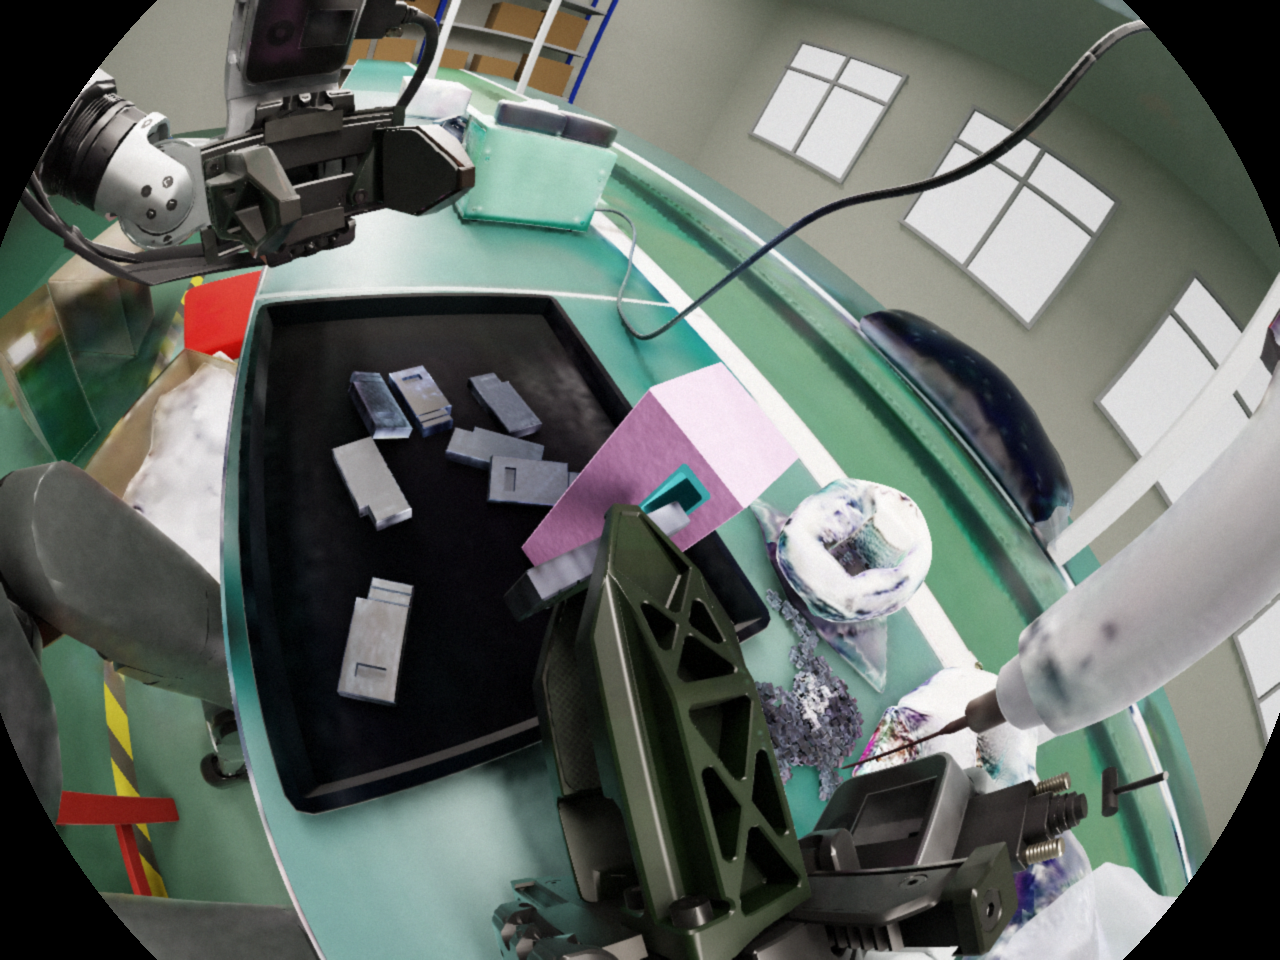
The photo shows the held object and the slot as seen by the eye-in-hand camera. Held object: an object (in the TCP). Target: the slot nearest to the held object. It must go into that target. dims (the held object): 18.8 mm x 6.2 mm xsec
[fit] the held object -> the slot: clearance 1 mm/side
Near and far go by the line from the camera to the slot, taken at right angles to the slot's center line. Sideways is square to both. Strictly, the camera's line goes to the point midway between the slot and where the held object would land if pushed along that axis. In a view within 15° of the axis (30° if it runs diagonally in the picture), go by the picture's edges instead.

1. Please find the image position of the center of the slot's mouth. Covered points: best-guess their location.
[668, 505]
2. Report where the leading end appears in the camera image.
[661, 528]
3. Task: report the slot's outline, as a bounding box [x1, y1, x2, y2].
[637, 470, 703, 535]
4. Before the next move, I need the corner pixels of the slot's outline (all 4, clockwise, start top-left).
[637, 511], [681, 470], [703, 498], [655, 535]
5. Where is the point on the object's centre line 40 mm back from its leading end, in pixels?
[524, 598]
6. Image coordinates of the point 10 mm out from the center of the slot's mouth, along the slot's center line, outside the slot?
[643, 522]
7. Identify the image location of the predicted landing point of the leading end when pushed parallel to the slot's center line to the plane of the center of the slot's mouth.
[673, 520]
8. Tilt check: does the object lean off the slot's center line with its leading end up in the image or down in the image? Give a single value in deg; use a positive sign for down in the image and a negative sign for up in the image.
6.9
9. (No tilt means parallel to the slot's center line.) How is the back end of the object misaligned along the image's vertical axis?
Tilted up
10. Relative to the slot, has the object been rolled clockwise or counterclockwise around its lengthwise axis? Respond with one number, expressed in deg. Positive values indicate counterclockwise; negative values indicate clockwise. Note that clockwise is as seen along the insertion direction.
-0.1
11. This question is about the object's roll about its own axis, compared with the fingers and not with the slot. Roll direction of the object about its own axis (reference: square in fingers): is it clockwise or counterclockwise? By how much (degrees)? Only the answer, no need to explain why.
Clockwise, 5.2 degrees
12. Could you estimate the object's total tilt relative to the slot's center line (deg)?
6.9 degrees
